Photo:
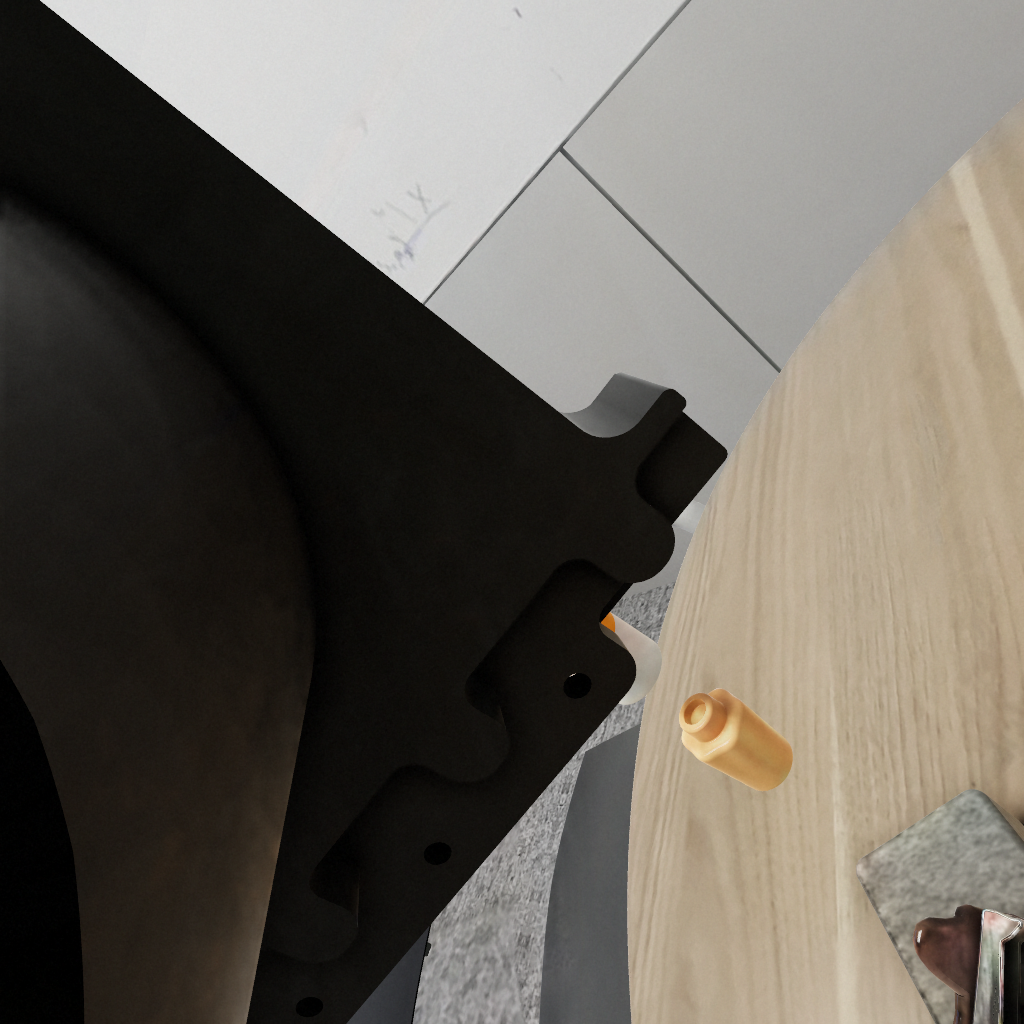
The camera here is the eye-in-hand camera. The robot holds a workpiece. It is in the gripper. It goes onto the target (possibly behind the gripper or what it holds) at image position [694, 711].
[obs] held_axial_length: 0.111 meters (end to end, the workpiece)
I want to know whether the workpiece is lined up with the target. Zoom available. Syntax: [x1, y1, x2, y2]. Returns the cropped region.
[580, 600, 760, 780]
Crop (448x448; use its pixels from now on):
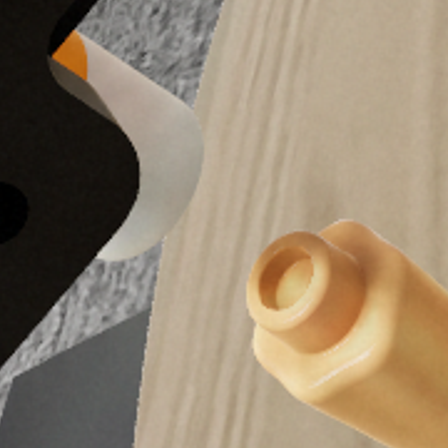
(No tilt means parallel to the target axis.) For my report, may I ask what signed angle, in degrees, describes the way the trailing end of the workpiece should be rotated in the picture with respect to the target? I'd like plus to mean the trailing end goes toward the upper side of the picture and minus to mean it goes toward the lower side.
+2°
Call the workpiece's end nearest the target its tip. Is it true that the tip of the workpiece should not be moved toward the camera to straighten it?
No
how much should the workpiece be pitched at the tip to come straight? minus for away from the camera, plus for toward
+3°
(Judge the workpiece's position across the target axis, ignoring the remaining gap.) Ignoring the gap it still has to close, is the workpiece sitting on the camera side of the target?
No
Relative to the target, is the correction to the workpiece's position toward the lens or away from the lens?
Toward the lens
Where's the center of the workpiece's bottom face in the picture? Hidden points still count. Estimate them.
(137, 178)
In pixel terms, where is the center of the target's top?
(284, 277)
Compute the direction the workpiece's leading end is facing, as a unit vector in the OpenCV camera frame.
[0.75, 0.52, 0.40]
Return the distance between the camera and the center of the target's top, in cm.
18.5 cm
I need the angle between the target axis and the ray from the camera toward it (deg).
49
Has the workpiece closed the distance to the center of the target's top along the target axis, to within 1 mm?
No
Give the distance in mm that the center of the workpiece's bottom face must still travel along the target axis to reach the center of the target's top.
18.2 mm
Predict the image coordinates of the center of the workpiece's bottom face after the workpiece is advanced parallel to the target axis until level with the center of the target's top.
(260, 263)
